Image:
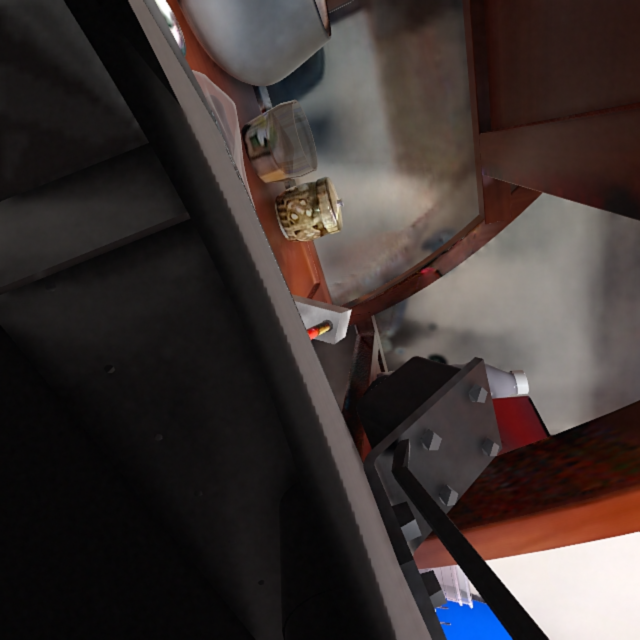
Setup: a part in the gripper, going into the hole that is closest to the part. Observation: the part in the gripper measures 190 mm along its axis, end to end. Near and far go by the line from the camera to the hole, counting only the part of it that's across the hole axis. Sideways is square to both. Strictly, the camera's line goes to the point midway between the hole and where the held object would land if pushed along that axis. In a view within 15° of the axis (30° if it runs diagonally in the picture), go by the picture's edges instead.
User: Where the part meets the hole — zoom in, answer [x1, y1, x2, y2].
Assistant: [280, 270, 380, 370]
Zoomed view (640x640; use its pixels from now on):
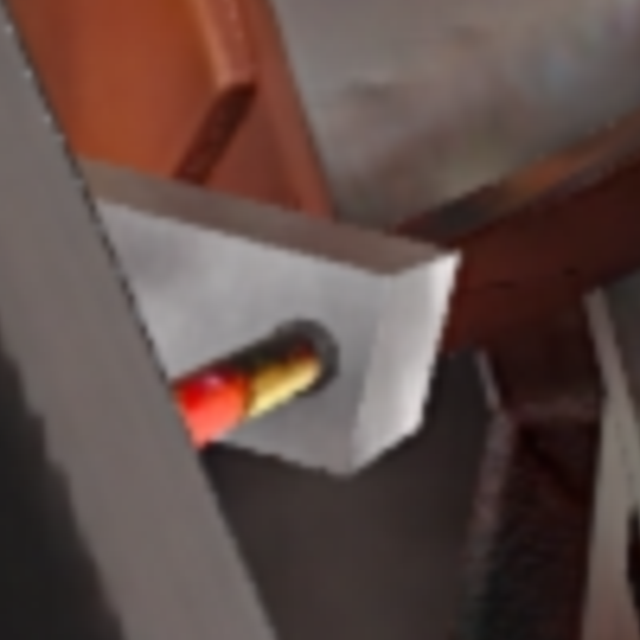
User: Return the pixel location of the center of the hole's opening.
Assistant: [301, 356]
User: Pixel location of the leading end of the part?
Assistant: [295, 356]
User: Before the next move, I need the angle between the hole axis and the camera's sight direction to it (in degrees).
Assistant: 18°
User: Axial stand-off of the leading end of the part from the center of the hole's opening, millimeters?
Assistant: Can't tell exactly from this far: roughly 3 to 28 mm. A closer look would settle it.
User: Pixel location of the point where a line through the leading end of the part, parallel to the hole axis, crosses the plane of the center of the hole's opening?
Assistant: [331, 340]
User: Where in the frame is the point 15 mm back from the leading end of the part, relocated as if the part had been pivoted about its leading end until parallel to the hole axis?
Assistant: [255, 373]
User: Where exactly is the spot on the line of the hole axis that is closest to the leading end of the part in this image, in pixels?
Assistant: [263, 373]
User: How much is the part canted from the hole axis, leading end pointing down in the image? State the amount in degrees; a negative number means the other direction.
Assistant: -1
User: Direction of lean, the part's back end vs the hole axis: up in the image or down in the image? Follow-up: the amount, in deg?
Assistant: Down, 1°
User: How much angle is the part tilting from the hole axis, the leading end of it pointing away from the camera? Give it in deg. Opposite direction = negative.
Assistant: -9
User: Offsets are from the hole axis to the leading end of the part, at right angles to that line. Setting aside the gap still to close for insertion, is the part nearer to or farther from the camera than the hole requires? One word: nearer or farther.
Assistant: nearer
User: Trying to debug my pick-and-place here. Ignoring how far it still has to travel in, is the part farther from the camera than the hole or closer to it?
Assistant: Closer
